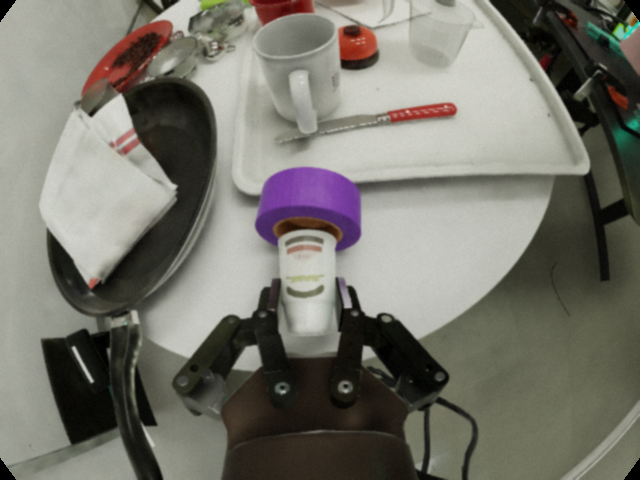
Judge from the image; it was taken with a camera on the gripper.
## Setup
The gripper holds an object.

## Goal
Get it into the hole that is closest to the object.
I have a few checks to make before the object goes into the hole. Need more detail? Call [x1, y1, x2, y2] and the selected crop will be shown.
[200, 180, 410, 390]
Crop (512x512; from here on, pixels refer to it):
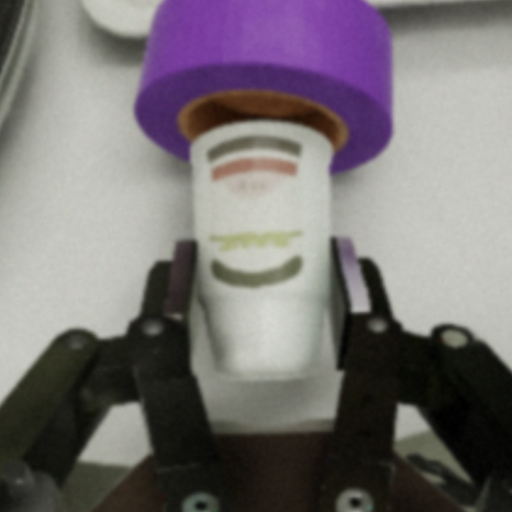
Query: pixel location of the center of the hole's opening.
(262, 131)
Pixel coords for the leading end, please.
(261, 150)
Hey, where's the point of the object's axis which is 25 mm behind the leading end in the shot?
(262, 226)
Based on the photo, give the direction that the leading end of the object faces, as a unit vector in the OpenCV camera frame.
[-0.04, -0.92, 0.40]
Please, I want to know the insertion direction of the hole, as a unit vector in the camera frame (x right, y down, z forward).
[0.07, -0.91, 0.41]
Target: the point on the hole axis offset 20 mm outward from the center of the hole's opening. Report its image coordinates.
(256, 192)
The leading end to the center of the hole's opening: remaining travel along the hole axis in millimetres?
4 mm
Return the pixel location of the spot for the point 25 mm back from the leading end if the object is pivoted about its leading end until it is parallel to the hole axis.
(254, 226)
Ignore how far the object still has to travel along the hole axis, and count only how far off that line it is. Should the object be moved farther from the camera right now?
No
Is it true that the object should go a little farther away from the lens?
No
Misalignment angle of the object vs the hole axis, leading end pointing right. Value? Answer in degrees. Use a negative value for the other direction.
-6
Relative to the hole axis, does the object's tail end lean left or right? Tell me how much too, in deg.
6° right
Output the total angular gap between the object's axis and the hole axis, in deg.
6
